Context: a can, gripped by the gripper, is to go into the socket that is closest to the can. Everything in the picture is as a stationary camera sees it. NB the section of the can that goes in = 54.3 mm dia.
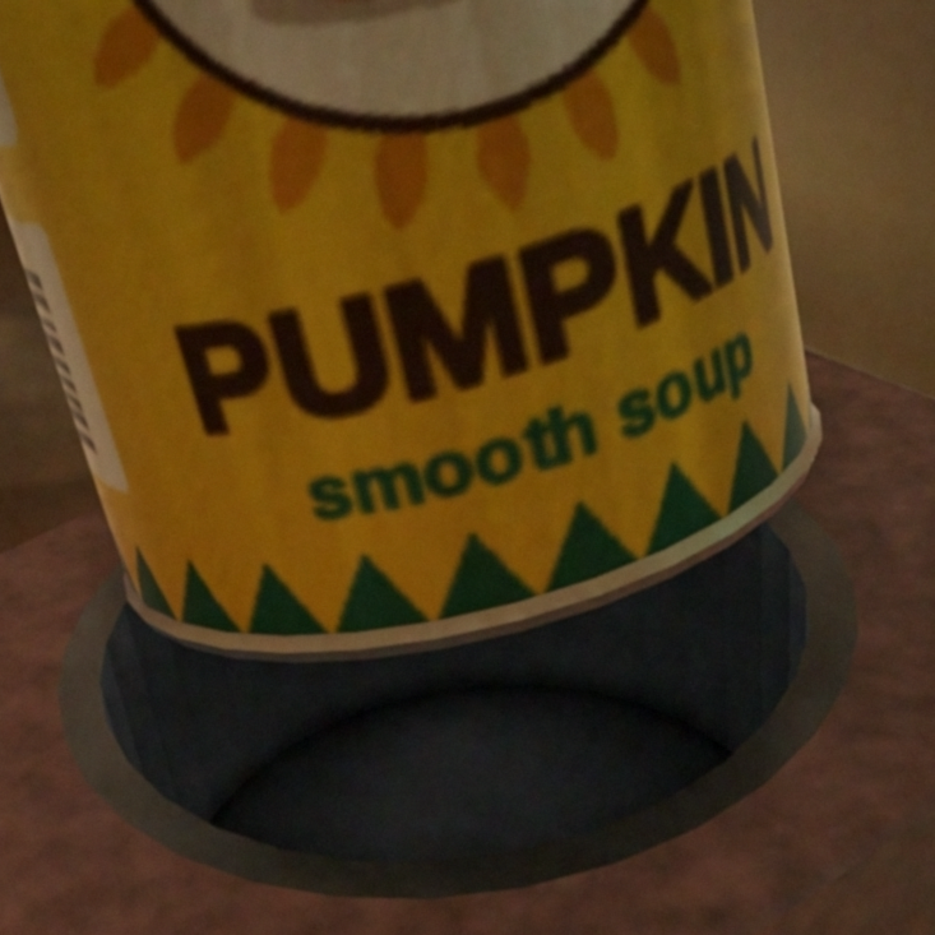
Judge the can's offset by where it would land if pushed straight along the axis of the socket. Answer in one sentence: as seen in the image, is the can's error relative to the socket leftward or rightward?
Its error is rightward.
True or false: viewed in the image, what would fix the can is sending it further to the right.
False
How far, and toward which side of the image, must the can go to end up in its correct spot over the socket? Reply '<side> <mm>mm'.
left 2.7mm
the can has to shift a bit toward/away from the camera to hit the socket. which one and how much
toward, 3.0 mm
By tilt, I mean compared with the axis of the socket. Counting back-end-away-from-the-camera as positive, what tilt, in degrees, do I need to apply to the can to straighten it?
-11 degrees
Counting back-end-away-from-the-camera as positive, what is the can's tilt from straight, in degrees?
11 degrees
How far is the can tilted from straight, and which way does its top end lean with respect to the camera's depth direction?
11 degrees, top end away from the camera
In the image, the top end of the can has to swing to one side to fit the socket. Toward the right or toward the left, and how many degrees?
Toward the right, 6°
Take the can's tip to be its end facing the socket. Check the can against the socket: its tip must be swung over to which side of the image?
Left
